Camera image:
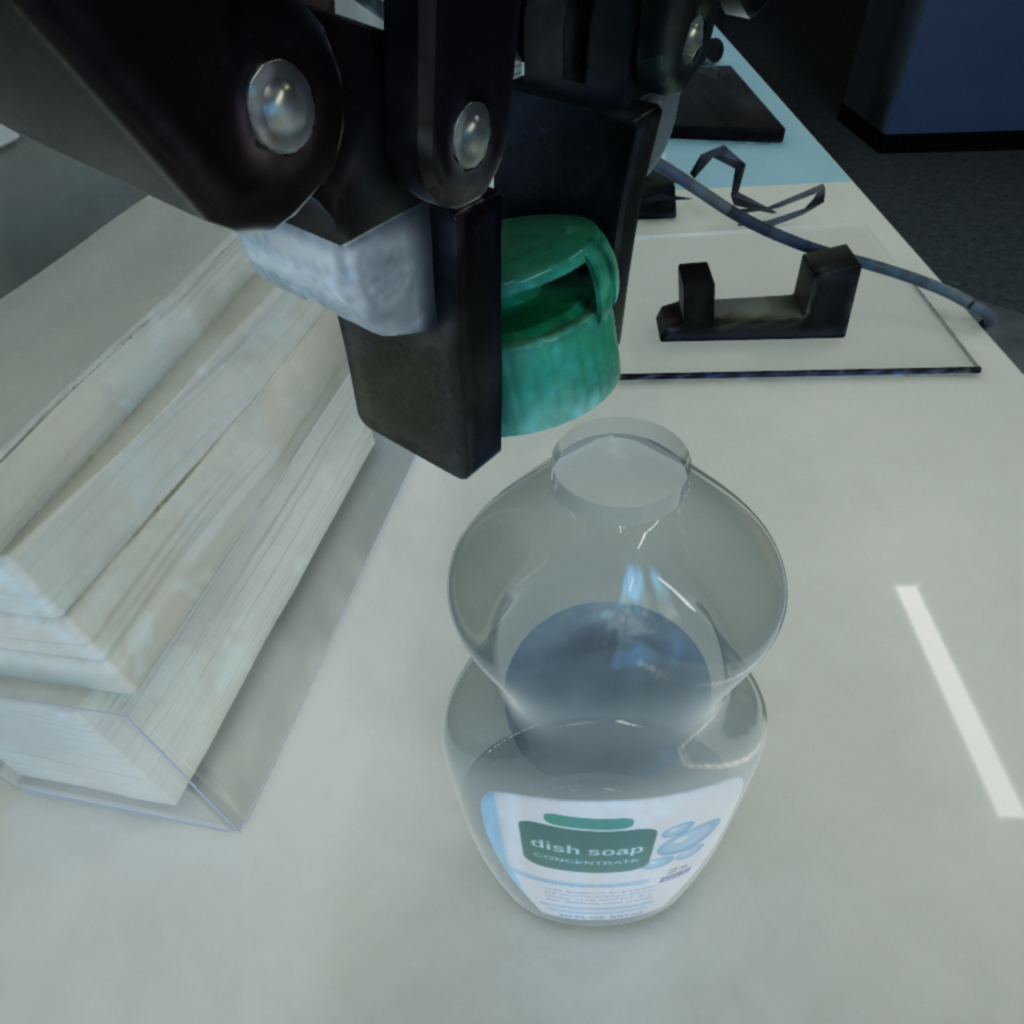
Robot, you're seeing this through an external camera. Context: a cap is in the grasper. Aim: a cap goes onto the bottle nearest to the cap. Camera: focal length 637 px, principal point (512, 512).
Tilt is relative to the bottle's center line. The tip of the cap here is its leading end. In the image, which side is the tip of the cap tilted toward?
Right
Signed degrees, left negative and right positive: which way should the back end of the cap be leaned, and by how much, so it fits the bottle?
+9°
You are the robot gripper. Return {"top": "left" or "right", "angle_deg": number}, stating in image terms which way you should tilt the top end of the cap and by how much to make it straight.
{"top": "right", "angle_deg": 9}
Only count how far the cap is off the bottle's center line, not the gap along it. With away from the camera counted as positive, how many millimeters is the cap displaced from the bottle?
1 mm
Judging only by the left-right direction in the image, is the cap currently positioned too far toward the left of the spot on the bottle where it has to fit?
Yes
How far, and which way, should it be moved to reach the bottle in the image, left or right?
15 mm right
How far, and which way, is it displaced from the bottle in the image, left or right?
15 mm left
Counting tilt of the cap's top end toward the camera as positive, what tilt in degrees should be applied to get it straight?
6°
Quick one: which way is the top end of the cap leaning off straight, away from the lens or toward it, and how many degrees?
Away from the lens, 6°
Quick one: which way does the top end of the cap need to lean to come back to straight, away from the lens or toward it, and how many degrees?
Toward the lens, 6°
